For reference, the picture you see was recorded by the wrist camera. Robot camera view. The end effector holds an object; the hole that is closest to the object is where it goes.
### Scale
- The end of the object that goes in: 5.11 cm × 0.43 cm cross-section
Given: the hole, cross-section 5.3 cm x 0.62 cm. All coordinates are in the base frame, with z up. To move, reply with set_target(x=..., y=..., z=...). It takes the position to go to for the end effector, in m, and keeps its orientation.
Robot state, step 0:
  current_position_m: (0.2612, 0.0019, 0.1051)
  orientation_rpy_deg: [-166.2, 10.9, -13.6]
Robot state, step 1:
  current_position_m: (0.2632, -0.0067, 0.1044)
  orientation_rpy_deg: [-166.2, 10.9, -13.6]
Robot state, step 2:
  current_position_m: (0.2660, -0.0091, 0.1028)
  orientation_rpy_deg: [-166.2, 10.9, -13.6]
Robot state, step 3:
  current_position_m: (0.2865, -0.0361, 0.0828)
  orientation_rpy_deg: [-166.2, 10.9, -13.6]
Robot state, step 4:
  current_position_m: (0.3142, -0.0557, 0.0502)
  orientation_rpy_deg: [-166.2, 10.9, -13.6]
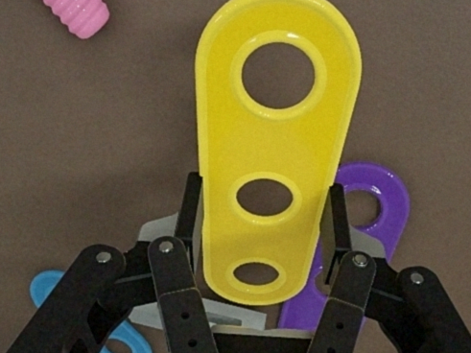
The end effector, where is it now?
(0.3142, -0.0557, 0.0502)
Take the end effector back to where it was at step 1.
set_target(x=0.2632, y=-0.0067, z=0.1044)
